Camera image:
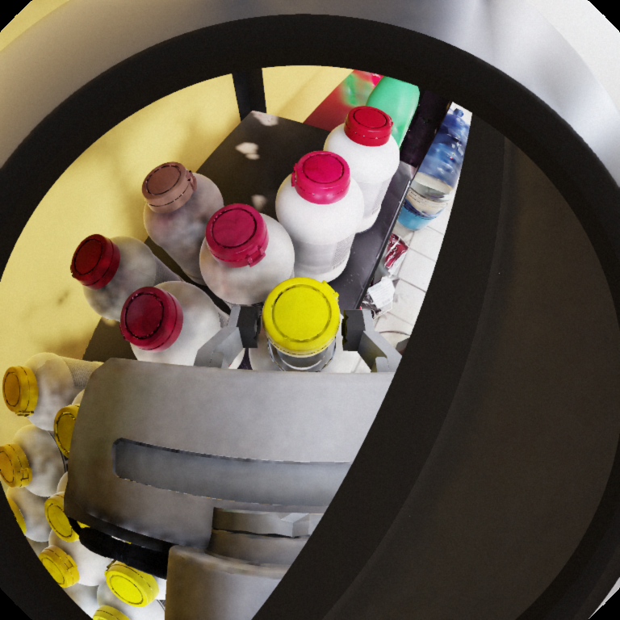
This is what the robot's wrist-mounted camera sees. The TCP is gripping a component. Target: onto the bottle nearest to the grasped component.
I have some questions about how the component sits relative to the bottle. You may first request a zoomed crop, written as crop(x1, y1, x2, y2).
crop(220, 230, 380, 390)
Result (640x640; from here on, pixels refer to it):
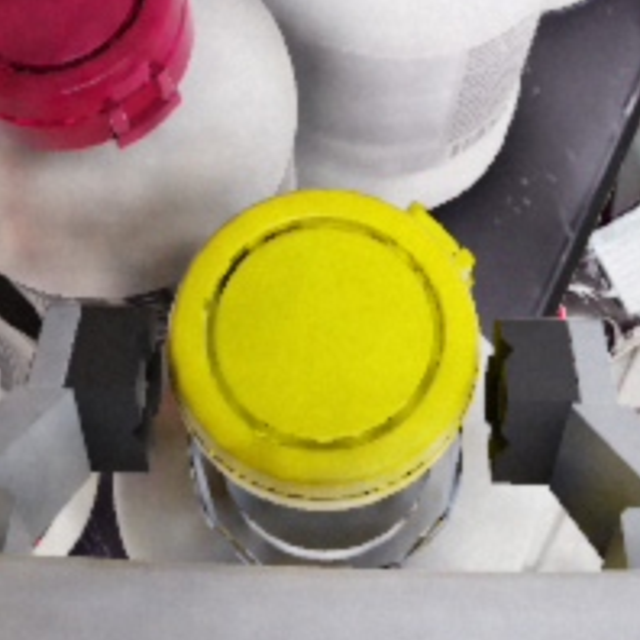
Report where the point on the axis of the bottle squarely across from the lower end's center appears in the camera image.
[326, 442]
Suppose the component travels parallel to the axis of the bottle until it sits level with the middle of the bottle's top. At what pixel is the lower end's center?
[328, 356]
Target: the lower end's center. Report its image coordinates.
[328, 353]
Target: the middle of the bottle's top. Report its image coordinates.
[326, 444]
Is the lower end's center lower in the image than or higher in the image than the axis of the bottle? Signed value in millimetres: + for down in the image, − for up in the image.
-13.0
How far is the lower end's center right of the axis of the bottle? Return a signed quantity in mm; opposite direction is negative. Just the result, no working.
0.3
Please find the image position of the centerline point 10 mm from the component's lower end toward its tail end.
[329, 338]
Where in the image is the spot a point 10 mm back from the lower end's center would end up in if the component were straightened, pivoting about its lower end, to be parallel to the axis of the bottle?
[328, 337]
